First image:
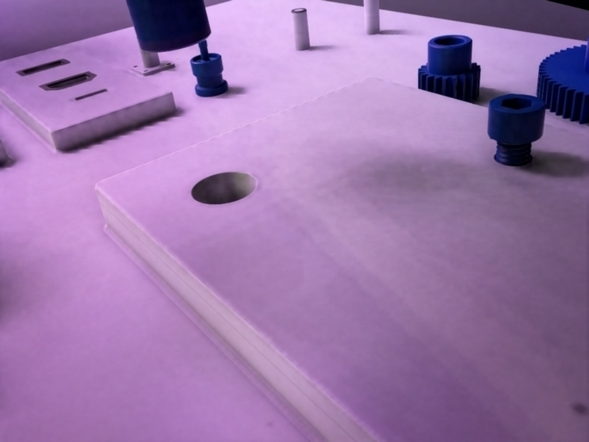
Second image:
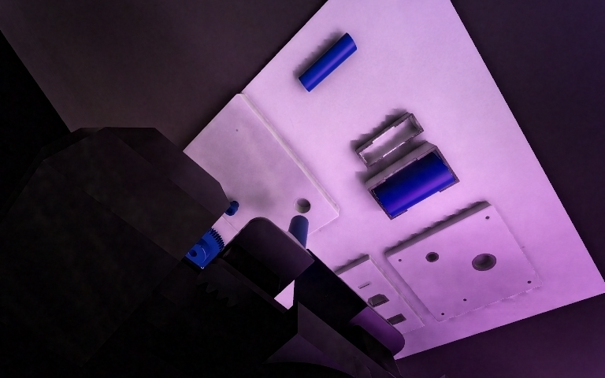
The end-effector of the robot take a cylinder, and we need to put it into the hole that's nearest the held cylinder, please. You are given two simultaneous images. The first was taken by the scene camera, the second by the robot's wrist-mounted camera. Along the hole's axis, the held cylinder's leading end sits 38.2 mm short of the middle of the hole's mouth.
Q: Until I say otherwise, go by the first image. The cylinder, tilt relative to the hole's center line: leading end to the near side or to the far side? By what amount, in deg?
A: 1° to the near side

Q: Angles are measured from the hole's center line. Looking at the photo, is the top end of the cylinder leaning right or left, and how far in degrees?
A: Left, 3°

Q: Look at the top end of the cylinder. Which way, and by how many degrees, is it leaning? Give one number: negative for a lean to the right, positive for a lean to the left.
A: +3°

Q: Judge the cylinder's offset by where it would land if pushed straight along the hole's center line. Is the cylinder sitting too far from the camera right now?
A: No

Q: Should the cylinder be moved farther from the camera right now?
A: Yes

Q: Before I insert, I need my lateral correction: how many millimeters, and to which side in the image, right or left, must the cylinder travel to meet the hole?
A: 4.1 mm, right

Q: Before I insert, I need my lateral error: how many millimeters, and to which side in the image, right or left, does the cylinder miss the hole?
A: 4.1 mm, left
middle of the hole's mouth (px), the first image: (224, 187)
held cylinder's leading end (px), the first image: (176, 41)
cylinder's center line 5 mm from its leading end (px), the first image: (170, 18)
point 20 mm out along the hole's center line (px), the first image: (209, 113)
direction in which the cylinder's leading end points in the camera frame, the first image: [0.17, 0.84, 0.52]
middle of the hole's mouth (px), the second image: (302, 205)
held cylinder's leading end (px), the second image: (299, 223)
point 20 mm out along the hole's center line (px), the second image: (299, 215)
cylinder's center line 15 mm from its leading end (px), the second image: (297, 232)
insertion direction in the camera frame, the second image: [0.15, -0.36, 0.92]
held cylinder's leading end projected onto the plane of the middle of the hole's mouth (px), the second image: (305, 204)
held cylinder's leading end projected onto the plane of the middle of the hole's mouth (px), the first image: (209, 192)
